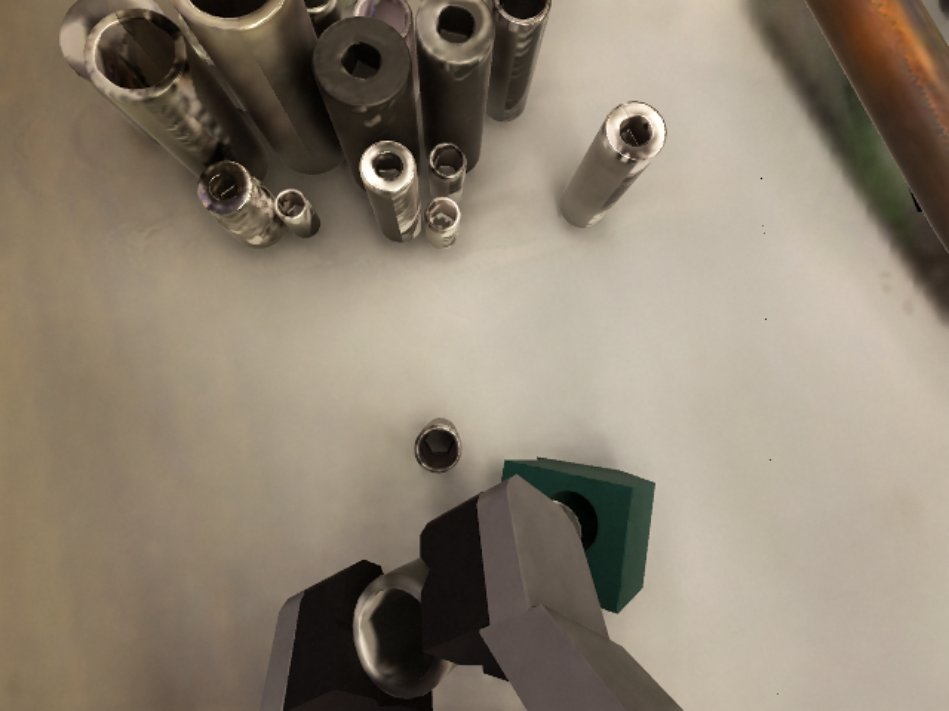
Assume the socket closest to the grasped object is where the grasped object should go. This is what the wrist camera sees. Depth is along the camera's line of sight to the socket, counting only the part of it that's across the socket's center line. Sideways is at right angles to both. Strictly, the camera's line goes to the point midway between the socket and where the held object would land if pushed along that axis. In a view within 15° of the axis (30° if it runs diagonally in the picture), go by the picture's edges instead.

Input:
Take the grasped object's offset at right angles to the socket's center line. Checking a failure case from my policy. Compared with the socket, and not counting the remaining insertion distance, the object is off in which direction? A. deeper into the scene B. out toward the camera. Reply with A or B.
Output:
B
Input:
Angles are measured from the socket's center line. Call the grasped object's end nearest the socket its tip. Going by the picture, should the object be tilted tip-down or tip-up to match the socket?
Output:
tip-down
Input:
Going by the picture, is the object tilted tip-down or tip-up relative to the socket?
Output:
tip-up
